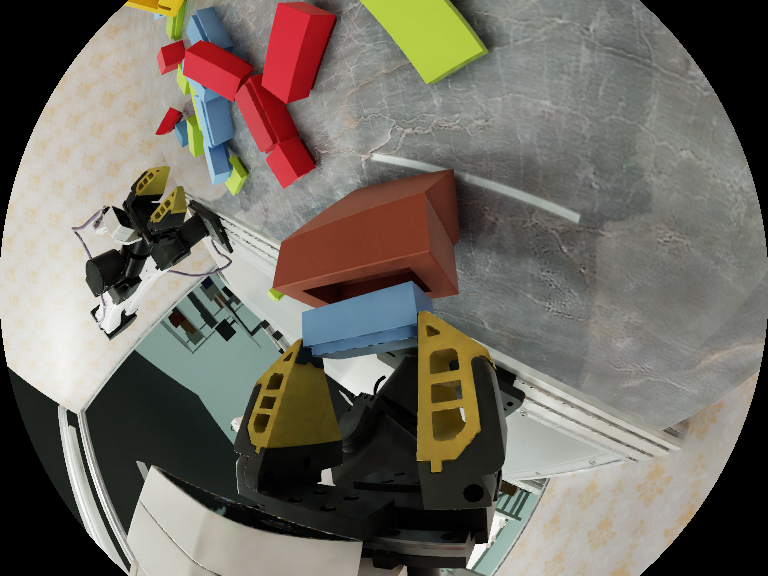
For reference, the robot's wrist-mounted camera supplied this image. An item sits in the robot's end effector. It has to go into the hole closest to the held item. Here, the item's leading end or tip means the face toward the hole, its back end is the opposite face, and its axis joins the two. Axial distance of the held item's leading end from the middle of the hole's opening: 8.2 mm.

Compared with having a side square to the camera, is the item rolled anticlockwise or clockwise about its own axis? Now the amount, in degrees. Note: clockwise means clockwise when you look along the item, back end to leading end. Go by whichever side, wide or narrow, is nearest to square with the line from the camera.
anticlockwise, 27 degrees
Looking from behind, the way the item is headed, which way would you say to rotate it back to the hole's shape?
Counterclockwise.
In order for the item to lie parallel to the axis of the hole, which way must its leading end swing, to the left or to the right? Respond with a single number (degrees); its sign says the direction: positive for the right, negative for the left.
+7
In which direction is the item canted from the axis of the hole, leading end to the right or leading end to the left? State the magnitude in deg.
left, 7 degrees
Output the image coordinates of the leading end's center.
(366, 305)
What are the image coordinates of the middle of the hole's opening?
(365, 291)
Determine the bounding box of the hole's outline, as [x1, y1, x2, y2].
[301, 267, 432, 307]
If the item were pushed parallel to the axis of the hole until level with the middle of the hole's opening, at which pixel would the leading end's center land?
(366, 291)
